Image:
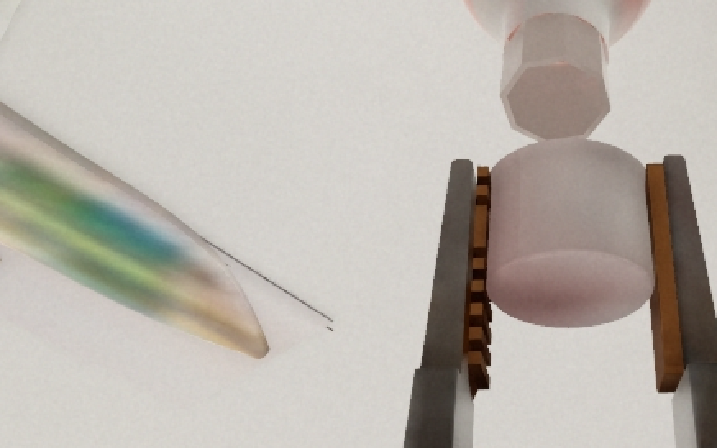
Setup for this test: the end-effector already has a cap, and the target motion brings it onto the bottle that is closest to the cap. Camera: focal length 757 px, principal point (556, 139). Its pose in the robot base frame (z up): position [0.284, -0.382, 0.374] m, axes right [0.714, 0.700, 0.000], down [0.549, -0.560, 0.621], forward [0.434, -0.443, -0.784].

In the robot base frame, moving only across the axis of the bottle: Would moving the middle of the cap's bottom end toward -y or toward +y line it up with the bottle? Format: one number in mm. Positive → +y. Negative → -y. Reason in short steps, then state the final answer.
Move to the right ≈ -2.4 mm, along [0.71, 0.71, 0.00]
Move further from the camera ≈ -2.1 mm, along [0.71, -0.71, 0.00]
y: -2.4 × 0.71 + -2.1 × -0.71 = -0.2 mm
Answer: -0.2

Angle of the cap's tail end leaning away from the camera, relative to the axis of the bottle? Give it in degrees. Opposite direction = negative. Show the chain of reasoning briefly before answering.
Leading end at (567, 188)
20 mm back along its center line: (570, 282)
If it were straight, that would be at (569, 266)
The difference has a component of 18.4 px further from the camera
At about 3.85 px/mm, that's 18.4 / 3.85 = 4.8 mm
Its tail end leans asin(4.8 / 20) = 14° that way, so its leading end points nearer to the camera
Answer: 14

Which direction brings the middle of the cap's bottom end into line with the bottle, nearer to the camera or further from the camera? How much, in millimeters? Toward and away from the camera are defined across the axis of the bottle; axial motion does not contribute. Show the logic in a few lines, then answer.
Leading end at (567, 188), bottle at (555, 102)
Gap along the axis ≈ 25.8 mm
Pushed straight on, it lands at (566, 109)
Its miss has a component of 7.6 px further from the camera
Scale that way ≈ 3.7 px/mm
Offset = 7.6 / 3.7 = 2.1 mm
Answer: nearer, 2.1 mm

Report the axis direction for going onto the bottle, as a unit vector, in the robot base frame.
[0.00, 0.00, -1.00]

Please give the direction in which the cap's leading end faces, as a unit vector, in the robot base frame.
[-0.17, 0.16, -0.97]

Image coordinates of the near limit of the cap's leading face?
(568, 138)

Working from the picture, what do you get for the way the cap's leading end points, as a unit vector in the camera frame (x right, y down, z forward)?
[-0.01, -0.79, 0.61]
